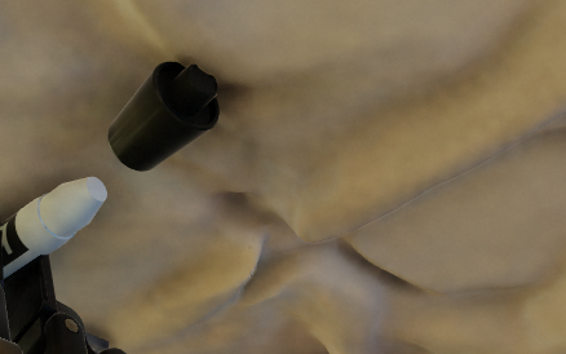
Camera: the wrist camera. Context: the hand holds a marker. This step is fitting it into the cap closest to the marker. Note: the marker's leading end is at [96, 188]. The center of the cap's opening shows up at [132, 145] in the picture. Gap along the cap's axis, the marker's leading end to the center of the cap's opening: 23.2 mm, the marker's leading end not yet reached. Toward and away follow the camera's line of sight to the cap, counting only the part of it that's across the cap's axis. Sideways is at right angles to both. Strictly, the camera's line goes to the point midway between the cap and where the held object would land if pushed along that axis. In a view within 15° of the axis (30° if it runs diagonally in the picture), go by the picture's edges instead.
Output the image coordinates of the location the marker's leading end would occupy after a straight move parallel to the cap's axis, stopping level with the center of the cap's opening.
[142, 147]
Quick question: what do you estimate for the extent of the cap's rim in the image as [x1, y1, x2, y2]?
[108, 121, 156, 169]
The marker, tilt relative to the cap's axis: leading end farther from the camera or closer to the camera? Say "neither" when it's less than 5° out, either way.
Farther
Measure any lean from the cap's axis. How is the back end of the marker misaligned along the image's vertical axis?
Tilted up
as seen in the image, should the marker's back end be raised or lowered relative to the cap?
it should be lowered.
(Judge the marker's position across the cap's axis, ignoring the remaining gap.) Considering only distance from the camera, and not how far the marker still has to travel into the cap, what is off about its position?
It is too far from the camera
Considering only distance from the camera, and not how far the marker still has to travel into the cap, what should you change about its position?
Move it closer to the camera
